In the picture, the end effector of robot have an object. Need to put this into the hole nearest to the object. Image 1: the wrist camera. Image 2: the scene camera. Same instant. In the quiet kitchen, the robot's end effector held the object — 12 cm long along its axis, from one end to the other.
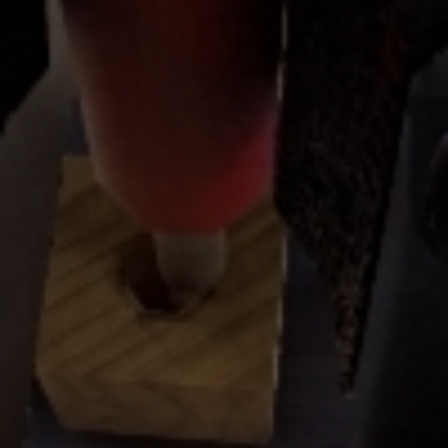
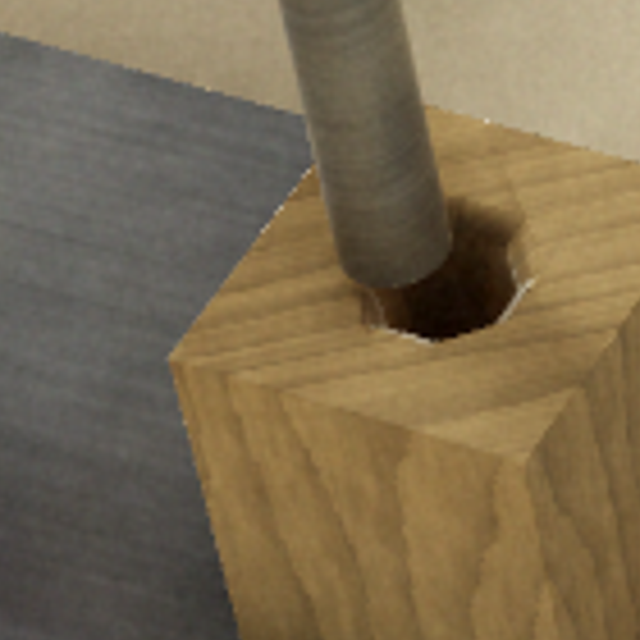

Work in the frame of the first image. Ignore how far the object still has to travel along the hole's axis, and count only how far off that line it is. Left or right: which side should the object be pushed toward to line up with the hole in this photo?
left
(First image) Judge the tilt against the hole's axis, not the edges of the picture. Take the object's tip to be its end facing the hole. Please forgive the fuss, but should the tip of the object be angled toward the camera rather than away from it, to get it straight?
Yes
